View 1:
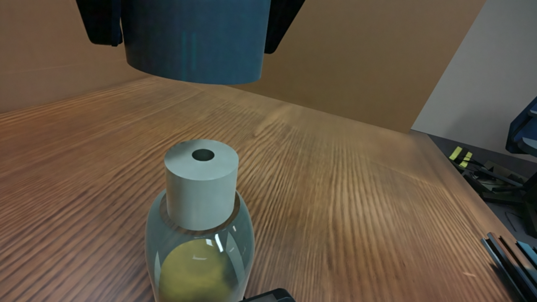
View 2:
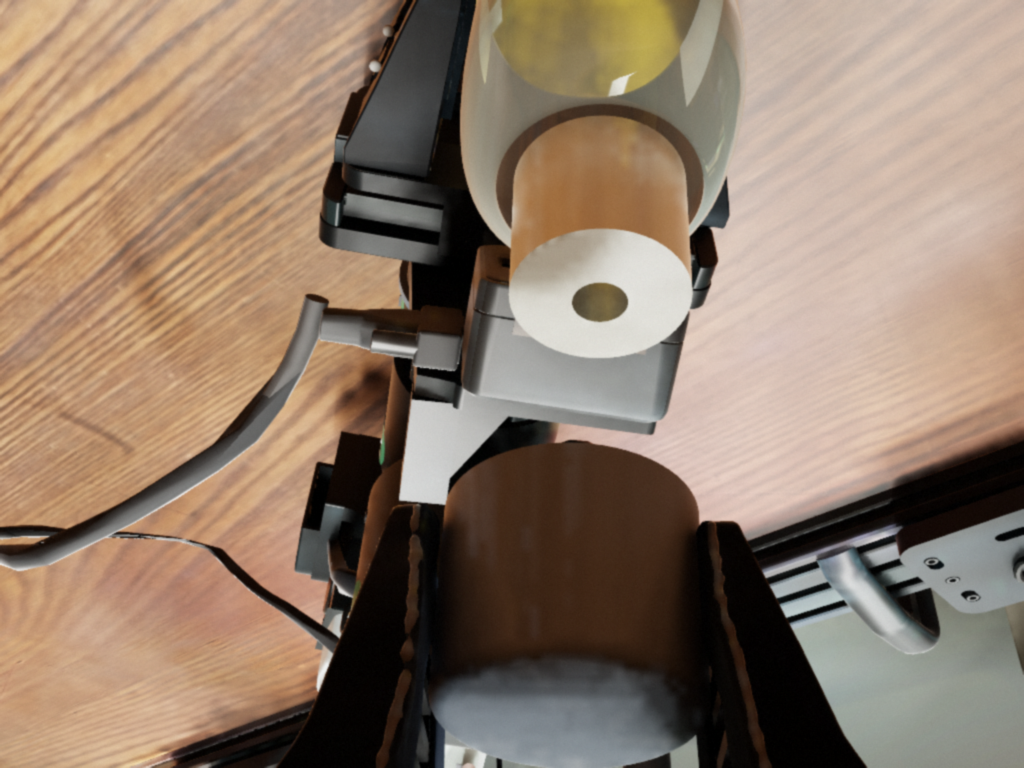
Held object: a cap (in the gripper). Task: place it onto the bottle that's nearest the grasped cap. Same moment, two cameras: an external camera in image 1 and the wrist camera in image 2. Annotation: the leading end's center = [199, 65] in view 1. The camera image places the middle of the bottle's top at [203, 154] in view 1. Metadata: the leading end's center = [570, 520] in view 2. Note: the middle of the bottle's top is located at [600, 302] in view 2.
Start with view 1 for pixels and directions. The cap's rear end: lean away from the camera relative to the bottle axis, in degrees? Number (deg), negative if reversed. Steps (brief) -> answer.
If it were straight, the cap would be seen about 77° from end-on
It's seen about 78° from end-on
Its rear end leans 78 - 77 = 1° further from the camera, so its leading end points nearer to the camera
So: +1
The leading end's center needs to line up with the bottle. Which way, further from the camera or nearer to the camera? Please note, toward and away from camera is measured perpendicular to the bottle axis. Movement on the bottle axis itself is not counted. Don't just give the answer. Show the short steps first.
View 1: leading end at [199, 65], bottle at [203, 154]
View 2: leading end at [570, 520], bottle at [600, 302]
Let g be the gap along the axis, d the offset away from view 1's camera, and s the offset to the right in view 1
s ≈ -1.5 mm
In view 1 it looks 23.2 mm out along the axis: 0.82 g + 0.57 d + 0.01 s = 23.2
In view 2 it looks 27.6 mm out along the axis: 0.72 g - 0.65 d + 0.25 s = 27.6
Solving: g = 32.9 mm, d = -6.6 mm
So: Further
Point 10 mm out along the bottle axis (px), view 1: [203, 130]
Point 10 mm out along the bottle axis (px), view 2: [600, 355]
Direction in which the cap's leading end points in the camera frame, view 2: [0.05, -0.75, 0.66]
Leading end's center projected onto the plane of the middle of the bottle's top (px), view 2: [574, 330]
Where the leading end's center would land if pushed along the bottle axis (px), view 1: [198, 166]
